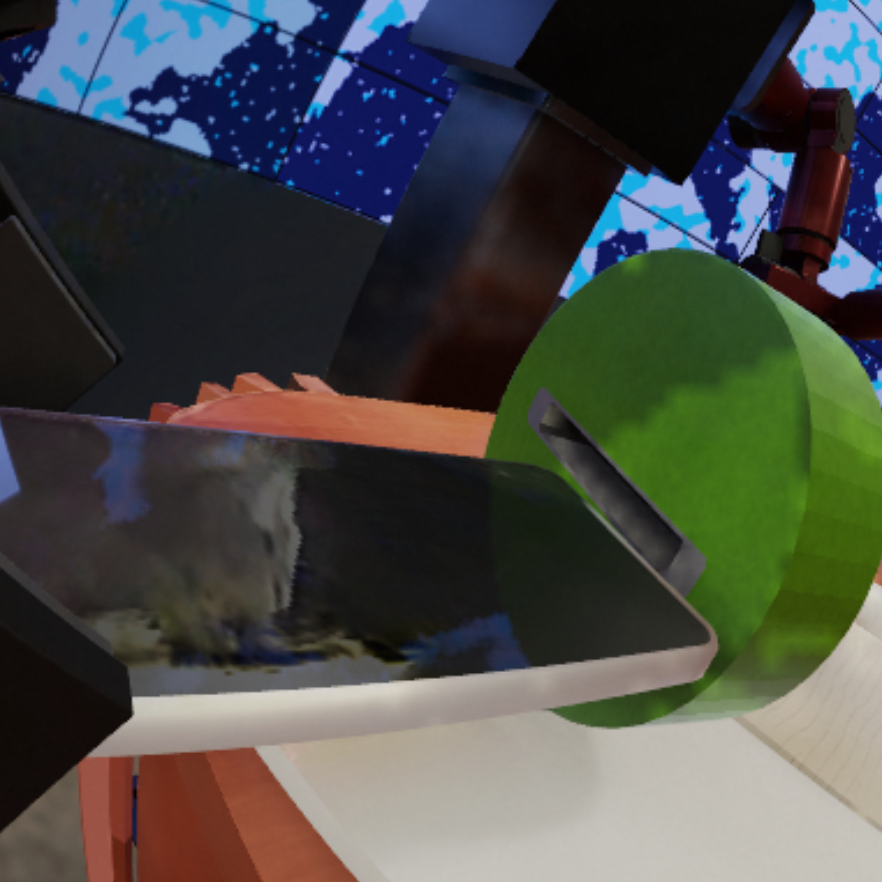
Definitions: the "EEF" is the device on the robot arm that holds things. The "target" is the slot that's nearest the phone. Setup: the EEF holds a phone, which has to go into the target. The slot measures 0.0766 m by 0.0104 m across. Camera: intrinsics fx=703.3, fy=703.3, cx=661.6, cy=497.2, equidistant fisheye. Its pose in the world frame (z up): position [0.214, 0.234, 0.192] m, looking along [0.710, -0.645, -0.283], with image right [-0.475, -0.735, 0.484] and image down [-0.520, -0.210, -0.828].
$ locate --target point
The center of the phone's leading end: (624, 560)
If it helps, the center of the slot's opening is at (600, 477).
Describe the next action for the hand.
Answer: Tilt the phone's tail end 6 degrees up in the image and 3 degrees away from the camera, pivoting on its leading end. Shift the phone 19.7 mm up in the image and 26.6 mm away from the camera. Then guide it straight in.
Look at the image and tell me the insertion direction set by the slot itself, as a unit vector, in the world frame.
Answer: [0.07, -1.00, 0.00]
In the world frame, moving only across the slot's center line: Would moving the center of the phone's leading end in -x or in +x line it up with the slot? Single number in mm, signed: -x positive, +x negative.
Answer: -32.5
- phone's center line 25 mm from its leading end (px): (541, 560)
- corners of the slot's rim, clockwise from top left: (551, 400), (684, 542), (663, 576), (537, 428)
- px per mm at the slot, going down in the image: 3.6
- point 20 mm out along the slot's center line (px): (541, 462)
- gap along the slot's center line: 8.6 mm
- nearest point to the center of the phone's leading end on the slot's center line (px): (575, 470)
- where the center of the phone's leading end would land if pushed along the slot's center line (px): (650, 564)
